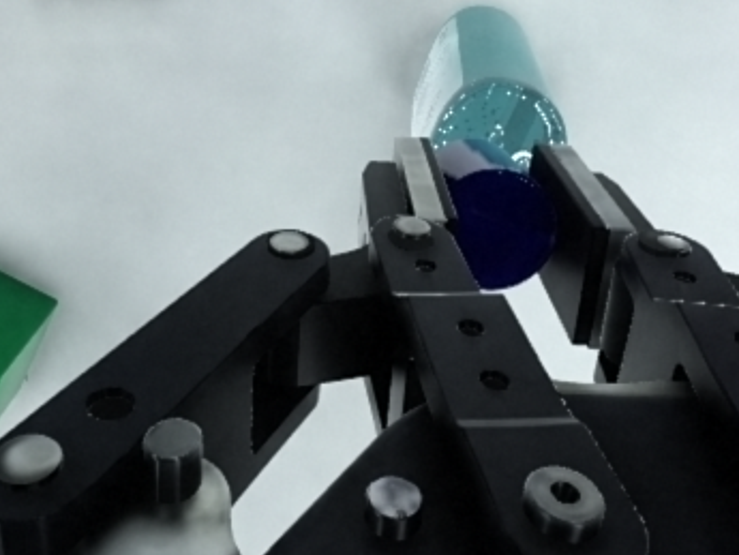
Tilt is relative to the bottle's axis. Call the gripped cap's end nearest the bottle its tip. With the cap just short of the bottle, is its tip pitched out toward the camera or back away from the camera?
Back away from the camera
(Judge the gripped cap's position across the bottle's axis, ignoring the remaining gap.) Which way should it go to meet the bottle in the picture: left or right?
Right
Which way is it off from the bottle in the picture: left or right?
Left
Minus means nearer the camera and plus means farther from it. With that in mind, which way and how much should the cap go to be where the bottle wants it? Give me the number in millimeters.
+7 mm
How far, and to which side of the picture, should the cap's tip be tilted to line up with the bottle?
8° to the right
